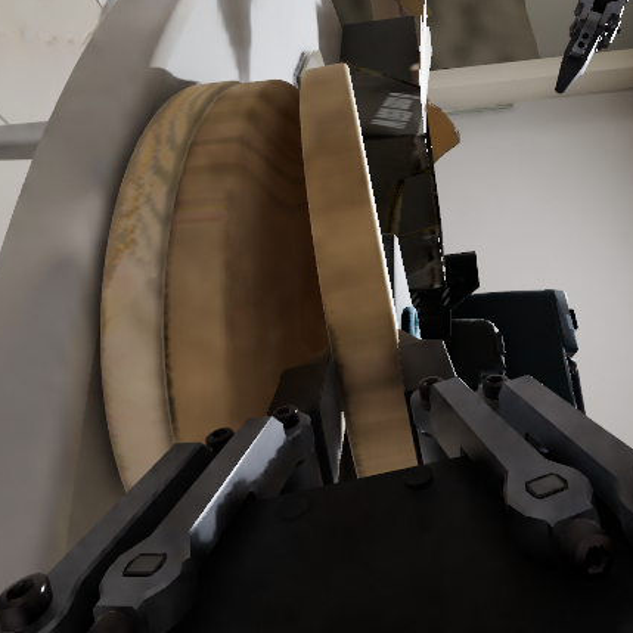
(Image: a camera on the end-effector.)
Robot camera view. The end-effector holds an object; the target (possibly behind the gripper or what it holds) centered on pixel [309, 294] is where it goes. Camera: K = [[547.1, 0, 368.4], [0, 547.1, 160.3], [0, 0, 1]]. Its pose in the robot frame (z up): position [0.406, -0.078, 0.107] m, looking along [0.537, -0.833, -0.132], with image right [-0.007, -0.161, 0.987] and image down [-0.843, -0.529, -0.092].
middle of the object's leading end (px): x=348, y=290
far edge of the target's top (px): x=349, y=291
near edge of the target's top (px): x=222, y=300
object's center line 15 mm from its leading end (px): x=380, y=283
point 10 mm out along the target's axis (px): x=330, y=293
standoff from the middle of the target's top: 20 mm
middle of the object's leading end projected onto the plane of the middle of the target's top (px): x=307, y=292
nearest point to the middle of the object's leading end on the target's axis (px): x=350, y=292
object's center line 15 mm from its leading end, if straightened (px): x=380, y=288
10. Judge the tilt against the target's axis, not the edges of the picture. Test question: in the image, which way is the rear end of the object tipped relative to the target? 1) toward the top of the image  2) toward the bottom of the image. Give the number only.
1
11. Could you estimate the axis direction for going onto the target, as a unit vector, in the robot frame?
[0.00, 0.00, -1.00]
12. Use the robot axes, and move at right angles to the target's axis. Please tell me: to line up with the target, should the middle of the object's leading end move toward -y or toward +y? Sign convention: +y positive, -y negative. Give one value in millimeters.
-5
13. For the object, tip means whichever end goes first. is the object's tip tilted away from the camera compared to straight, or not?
no
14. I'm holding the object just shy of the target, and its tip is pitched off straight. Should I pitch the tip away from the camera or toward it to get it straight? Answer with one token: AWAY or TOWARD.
AWAY
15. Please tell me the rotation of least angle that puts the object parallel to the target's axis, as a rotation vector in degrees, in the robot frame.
[-3, -9, 0]
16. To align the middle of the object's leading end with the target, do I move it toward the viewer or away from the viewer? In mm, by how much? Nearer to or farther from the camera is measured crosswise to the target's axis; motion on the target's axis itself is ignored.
Can't tell exactly from this view: somewhere between 5 mm toward and 8 mm away. I'd look again from closer, or from another side.
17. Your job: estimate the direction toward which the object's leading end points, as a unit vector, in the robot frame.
[-0.15, 0.06, -0.99]
